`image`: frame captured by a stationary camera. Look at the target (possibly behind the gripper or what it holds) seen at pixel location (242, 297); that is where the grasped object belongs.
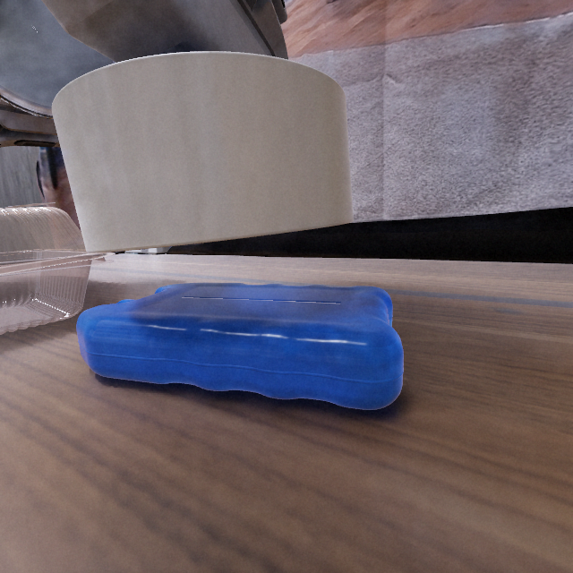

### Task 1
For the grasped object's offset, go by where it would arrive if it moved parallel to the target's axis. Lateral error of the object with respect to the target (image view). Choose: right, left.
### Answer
Left

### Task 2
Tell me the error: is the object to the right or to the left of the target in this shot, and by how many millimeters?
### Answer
To the left, 4 millimeters

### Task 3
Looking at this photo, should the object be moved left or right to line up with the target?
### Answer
It should be moved right.

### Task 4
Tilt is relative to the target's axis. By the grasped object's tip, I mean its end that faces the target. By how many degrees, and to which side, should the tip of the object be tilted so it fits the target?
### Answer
4° to the left

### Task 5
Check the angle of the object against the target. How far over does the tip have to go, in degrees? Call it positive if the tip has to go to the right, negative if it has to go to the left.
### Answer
-4°

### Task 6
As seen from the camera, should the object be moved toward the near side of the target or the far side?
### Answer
near

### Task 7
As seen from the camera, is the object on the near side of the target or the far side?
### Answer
far
